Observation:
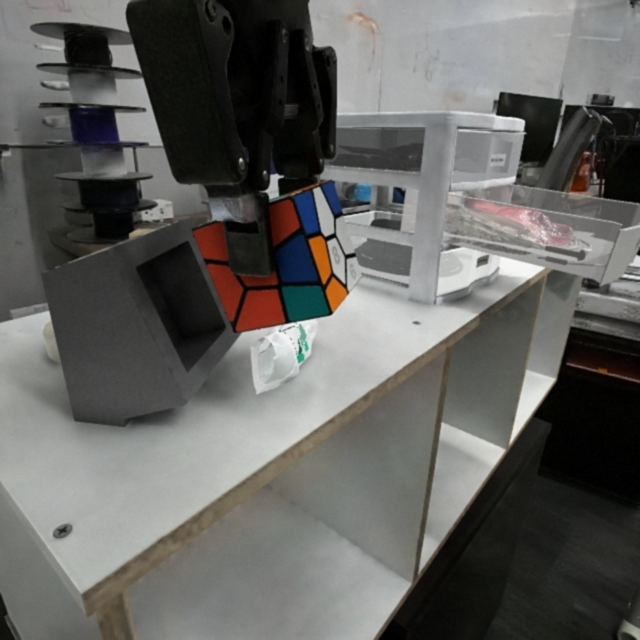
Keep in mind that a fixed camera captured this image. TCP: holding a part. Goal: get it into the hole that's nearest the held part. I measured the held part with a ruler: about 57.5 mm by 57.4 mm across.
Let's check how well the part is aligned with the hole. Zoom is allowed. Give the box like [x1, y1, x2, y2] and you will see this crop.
[0, 110, 390, 500]
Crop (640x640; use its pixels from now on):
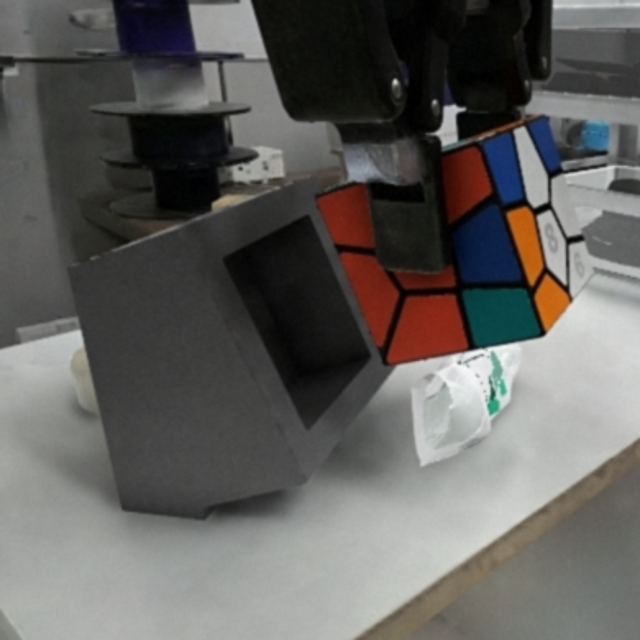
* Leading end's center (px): (393, 257)
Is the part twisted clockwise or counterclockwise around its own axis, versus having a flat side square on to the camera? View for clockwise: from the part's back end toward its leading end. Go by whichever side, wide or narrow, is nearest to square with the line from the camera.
Counterclockwise
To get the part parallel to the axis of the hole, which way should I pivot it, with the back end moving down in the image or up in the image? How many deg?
2° up
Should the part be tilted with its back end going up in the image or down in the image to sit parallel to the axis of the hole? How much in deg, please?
2° up
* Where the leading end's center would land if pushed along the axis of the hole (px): (294, 288)
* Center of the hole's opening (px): (308, 315)
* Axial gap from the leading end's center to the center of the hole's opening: 39.4 mm
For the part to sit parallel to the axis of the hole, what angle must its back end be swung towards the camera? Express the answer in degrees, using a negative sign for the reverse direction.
-10
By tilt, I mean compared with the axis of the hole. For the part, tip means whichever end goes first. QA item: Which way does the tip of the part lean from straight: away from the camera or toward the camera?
The tip leans 10° away from the camera.
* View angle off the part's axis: 57°
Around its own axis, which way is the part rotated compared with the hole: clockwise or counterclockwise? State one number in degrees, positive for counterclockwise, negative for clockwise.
-1
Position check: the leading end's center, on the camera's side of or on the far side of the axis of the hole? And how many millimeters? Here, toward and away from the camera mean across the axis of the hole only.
2.4 mm to the camera's side
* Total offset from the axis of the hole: 10.6 mm
